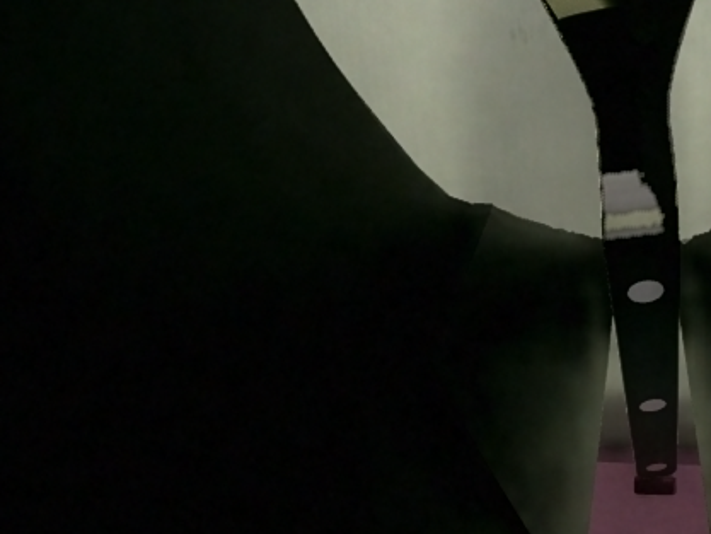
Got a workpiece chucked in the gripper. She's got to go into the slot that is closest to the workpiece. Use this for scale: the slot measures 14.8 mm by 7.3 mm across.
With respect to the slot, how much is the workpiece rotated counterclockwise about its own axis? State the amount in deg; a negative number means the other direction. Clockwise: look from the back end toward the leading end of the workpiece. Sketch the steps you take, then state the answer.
Across its leading end, its midline runs from (643, 472) to (668, 469)
Matched to the slot, that would run from (643, 471) to (668, 471)
So it's rolled about 9° counterclockwise
=> 9

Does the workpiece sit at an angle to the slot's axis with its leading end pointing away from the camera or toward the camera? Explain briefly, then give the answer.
If it were straight, the workpiece would be seen about 24° from end-on
It's seen about 19° from end-on
Its back end leans 24 - 19 = 5° toward the camera, so its leading end points away from the camera
=> Away

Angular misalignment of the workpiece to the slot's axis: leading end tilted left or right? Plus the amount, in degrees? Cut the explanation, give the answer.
Right, 3°

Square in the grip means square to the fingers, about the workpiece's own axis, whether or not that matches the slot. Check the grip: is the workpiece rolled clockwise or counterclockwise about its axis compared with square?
Counterclockwise

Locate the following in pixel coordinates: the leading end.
(656, 471)

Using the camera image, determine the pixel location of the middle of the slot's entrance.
(655, 485)

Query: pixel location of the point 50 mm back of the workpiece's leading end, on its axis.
(652, 409)

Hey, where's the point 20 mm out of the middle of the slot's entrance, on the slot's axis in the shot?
(658, 462)

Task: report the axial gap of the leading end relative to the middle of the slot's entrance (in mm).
12.3 mm

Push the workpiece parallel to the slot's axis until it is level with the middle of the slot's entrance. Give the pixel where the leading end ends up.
(654, 485)
